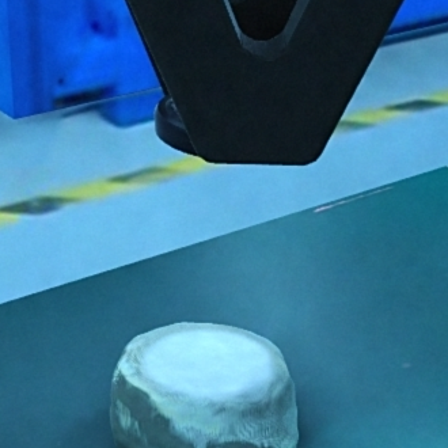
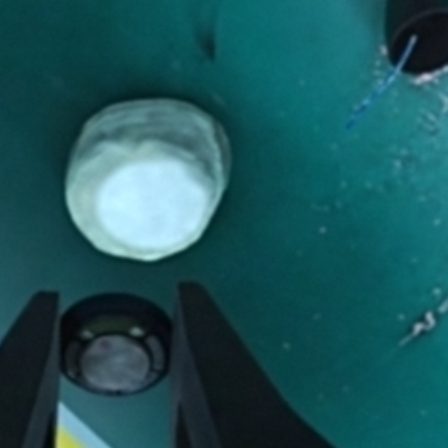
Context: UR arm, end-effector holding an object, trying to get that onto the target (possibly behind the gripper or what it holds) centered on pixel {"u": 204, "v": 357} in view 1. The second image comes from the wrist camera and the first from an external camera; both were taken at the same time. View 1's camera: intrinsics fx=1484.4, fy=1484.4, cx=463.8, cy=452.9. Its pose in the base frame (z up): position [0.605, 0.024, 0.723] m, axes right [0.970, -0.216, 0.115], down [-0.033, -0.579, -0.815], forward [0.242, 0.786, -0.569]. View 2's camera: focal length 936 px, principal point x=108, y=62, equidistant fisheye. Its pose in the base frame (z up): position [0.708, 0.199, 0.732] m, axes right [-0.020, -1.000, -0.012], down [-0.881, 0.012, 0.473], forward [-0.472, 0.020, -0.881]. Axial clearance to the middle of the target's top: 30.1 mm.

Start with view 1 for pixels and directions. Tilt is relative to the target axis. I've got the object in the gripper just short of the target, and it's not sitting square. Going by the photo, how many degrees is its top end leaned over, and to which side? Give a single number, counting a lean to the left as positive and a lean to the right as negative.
-3°
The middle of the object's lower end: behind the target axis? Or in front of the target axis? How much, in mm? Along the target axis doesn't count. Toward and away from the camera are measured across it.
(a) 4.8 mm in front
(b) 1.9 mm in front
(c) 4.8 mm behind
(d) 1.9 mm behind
c
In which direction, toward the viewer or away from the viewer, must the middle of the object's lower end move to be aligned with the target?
Toward
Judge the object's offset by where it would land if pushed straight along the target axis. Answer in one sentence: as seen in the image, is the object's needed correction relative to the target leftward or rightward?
Its needed correction is leftward.
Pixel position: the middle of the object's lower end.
x=218, y=134
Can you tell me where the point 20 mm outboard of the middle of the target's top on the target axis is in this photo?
x=206, y=223
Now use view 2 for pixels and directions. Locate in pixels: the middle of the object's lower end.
x=115, y=339
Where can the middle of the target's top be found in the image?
x=146, y=209
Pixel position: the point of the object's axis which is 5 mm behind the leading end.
x=114, y=365
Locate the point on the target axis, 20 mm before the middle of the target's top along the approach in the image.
x=149, y=296
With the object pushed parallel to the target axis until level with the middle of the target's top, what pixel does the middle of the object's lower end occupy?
x=116, y=201
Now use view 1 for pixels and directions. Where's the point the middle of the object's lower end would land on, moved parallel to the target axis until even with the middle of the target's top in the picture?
x=214, y=339
